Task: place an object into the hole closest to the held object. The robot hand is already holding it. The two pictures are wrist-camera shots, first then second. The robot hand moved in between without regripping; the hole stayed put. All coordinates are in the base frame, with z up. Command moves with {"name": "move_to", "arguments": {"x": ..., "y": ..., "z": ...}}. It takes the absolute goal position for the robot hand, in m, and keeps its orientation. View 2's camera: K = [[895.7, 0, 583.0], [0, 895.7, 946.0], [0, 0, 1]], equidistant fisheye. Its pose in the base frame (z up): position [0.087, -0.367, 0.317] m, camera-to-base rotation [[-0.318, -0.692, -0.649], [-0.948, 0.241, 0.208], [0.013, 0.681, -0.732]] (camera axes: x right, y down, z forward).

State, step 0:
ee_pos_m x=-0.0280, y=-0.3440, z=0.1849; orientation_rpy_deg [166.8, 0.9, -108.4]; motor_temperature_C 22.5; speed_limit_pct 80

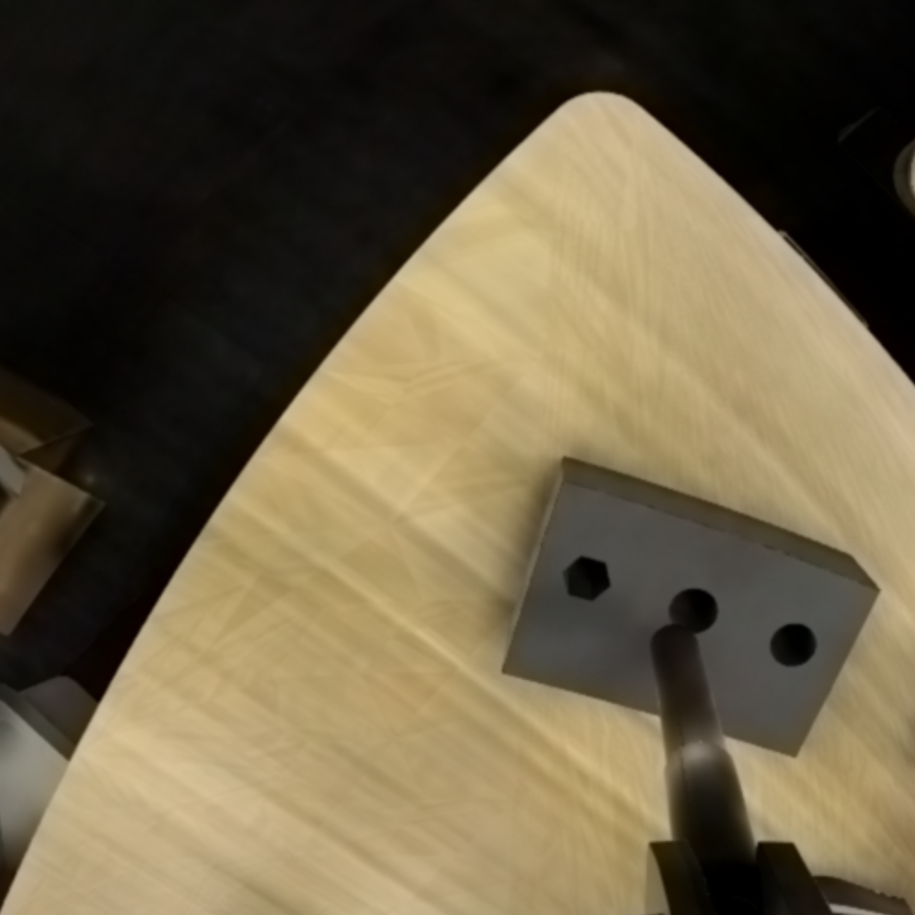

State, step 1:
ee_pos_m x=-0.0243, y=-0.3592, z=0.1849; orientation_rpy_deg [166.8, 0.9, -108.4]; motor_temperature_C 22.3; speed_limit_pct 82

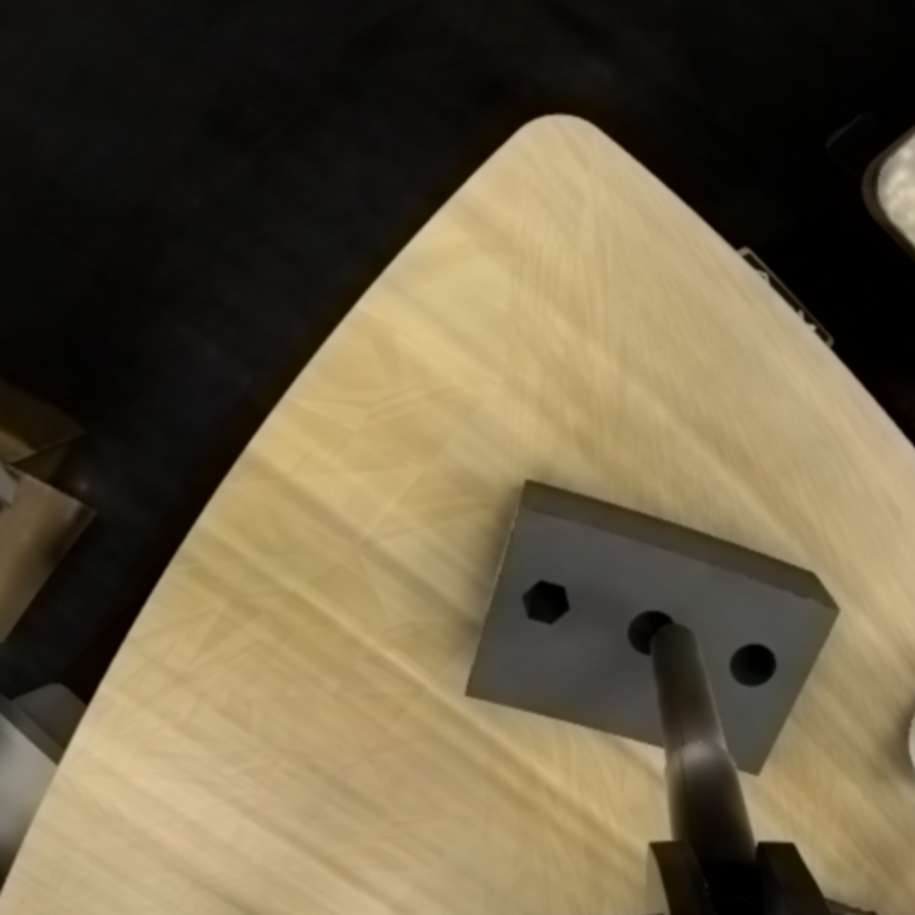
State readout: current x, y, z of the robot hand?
x=-0.0243, y=-0.3592, z=0.1849
